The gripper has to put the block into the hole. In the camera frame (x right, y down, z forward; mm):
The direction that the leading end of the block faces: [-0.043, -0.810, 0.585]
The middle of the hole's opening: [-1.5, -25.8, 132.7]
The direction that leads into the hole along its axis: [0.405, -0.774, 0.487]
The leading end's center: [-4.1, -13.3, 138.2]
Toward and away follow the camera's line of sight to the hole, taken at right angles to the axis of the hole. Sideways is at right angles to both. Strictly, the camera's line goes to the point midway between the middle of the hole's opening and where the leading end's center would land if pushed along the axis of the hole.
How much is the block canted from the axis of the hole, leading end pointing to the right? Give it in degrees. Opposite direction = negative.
-23.2
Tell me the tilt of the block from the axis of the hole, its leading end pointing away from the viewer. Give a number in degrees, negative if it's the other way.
13.4
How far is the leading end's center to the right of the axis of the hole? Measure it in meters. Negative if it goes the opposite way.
0.005
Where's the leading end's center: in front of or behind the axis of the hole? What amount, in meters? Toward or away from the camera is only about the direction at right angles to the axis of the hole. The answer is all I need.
behind, 0.010 m
